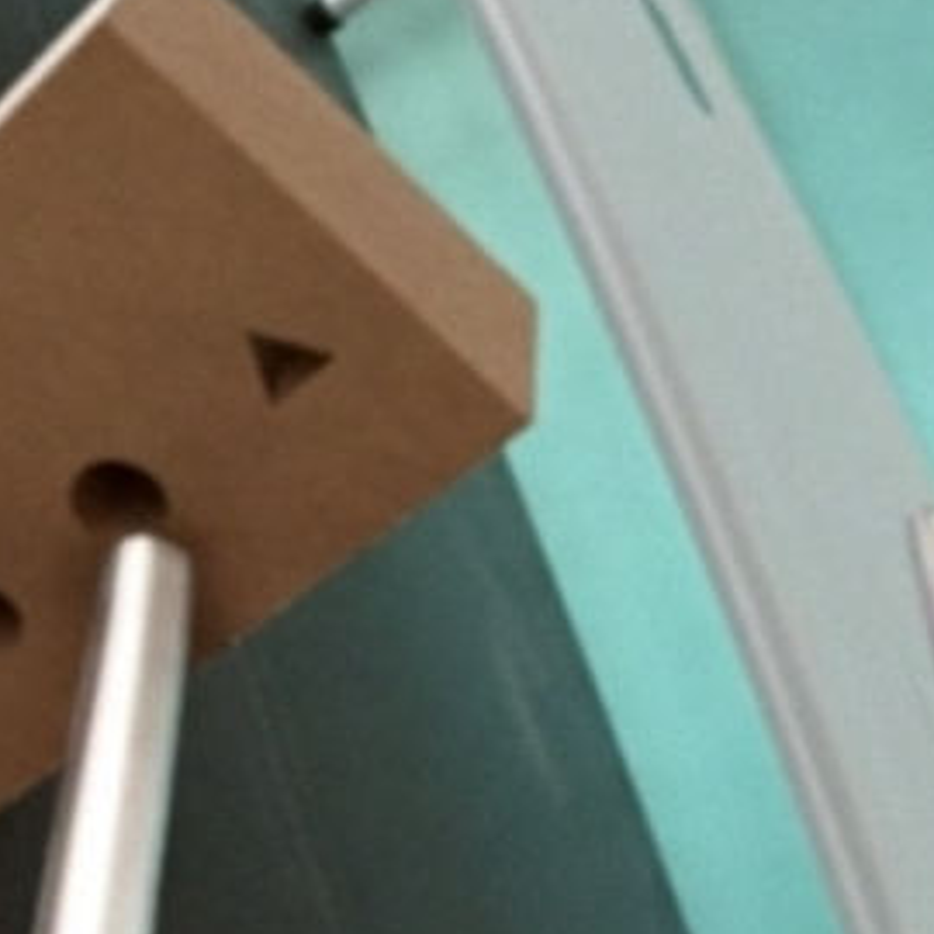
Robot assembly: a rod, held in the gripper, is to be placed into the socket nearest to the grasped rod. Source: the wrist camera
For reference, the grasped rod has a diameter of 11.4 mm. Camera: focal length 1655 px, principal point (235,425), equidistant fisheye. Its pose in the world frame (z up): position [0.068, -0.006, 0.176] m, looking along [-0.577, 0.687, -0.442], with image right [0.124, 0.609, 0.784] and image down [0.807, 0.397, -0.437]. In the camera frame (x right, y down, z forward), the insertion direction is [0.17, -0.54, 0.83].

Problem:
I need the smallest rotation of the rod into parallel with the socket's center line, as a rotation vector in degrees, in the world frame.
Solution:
[2, 3, -6]
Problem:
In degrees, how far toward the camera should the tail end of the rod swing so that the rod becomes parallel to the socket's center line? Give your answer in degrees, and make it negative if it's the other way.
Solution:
0.4
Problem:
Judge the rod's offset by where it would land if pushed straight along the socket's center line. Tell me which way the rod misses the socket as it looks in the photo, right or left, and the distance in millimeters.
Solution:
Right, 6.5 millimeters
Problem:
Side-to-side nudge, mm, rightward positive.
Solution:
-6.5 mm
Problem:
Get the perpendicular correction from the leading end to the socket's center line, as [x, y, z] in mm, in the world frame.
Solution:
[-4.0, -7.8, 1.3]
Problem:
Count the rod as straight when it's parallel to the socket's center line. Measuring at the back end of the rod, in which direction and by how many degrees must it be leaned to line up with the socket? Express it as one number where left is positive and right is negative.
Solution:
+6.6°
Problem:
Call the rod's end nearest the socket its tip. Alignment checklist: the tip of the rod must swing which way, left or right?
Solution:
right
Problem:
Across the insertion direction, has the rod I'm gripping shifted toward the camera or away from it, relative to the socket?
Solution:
It has shifted away from the camera.
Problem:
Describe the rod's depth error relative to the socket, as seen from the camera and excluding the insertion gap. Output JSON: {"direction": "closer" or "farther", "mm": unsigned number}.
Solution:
{"direction": "farther", "mm": 6.1}
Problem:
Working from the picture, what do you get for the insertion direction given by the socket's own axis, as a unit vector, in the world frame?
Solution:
[-0.89, 0.46, 0.00]
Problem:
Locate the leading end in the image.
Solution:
(148,573)
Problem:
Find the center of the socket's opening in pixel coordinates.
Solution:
(119,502)
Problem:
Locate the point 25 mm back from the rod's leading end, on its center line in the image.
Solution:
(126,715)
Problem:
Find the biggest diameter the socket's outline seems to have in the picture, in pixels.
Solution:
102 px
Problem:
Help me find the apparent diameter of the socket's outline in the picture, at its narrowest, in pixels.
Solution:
80 px
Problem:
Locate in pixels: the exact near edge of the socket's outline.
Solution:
(132,463)
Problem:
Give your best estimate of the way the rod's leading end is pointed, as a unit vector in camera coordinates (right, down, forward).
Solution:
[0.06, -0.58, 0.81]
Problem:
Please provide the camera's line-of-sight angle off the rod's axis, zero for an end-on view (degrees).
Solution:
40.9°
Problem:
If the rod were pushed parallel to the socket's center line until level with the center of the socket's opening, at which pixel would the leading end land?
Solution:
(154,556)
